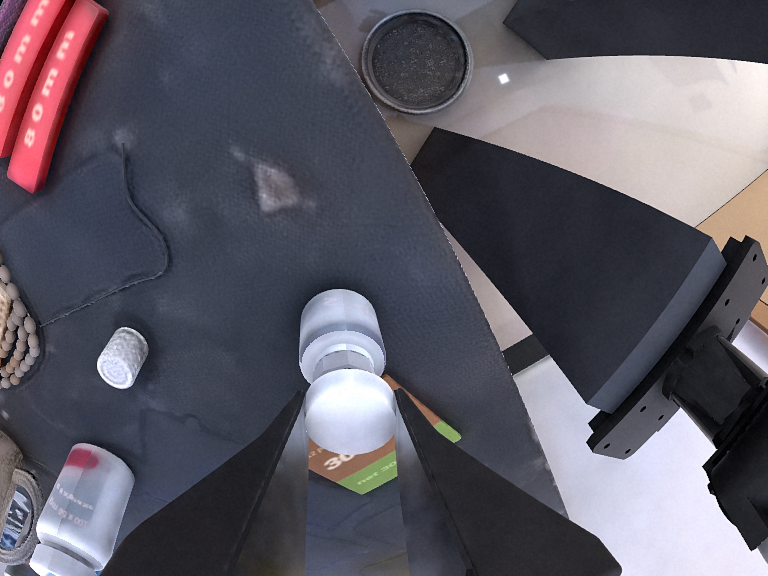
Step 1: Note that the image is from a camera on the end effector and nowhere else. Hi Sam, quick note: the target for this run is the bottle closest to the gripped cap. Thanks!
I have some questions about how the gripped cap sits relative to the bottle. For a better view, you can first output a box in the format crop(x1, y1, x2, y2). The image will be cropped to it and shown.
crop(310, 300, 450, 440)
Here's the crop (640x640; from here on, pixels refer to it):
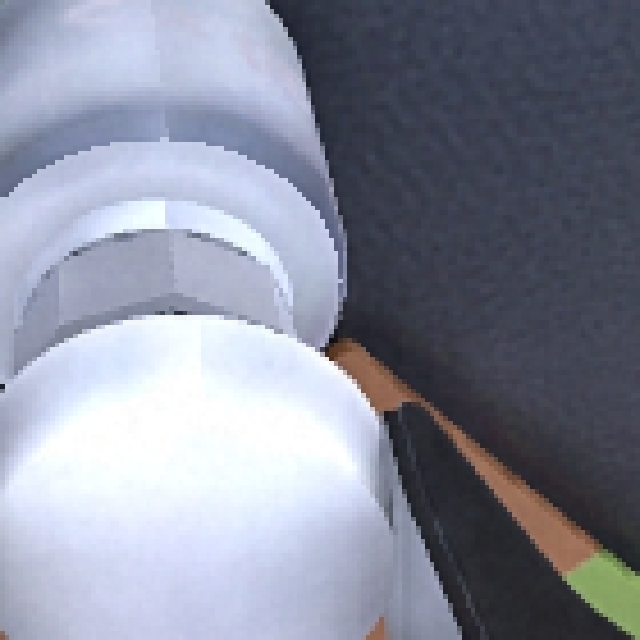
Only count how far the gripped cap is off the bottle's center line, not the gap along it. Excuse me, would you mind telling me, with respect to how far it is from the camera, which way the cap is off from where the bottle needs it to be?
Too near the camera
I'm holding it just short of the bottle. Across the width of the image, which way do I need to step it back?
To the left.
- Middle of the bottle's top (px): (162, 408)
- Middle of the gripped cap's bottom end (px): (182, 459)
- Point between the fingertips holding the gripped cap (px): (203, 493)
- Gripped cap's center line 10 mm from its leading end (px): (184, 566)
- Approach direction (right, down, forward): [-0.14, -0.47, 0.87]
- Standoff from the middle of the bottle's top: 11 mm
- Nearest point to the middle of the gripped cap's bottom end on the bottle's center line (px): (173, 512)
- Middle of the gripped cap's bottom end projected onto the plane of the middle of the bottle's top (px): (171, 355)
